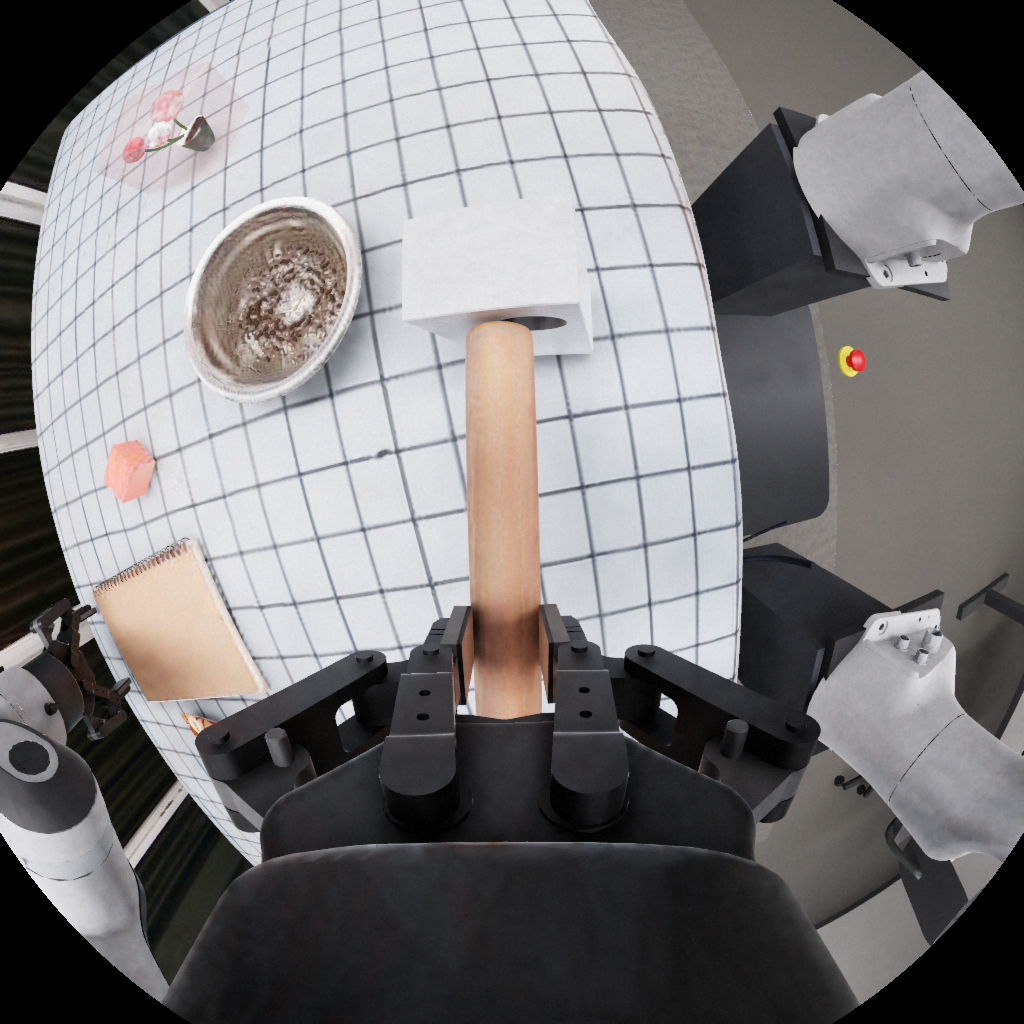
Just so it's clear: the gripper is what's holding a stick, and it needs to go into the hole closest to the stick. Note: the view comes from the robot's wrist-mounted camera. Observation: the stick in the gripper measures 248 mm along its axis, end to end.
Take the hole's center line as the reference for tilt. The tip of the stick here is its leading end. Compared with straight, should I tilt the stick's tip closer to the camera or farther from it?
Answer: Closer to the camera.
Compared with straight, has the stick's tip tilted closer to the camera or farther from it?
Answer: Farther from the camera.
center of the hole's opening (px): (530, 324)
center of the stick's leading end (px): (498, 331)
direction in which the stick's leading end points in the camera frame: [-0.03, -1.00, -0.01]
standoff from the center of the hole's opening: 3 mm
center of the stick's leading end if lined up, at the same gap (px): (530, 331)
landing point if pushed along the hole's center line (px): (498, 323)
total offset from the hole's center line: 13 mm
